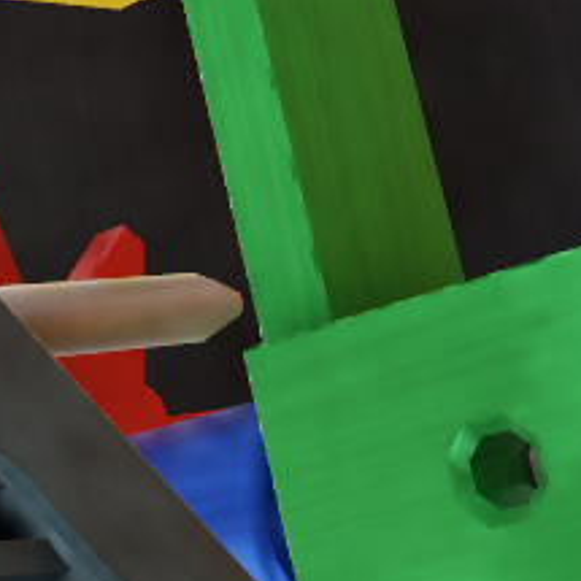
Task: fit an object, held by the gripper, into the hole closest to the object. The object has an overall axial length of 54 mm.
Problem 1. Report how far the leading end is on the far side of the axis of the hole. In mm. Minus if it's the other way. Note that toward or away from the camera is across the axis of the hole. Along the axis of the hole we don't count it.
+4.0
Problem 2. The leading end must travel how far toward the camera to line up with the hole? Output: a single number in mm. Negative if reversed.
+4.0
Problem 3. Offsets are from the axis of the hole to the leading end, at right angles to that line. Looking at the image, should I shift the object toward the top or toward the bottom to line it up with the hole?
Shift it toward the bottom of the image.
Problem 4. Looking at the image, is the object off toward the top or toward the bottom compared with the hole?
It's off toward the top of the image.
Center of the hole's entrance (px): [496, 471]
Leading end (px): [234, 304]
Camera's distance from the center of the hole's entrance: 17.4 cm
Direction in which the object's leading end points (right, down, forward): [0.67, -0.01, 0.75]
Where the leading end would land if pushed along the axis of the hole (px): [425, 293]
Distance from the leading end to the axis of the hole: 14.1 mm
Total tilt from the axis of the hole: 1°
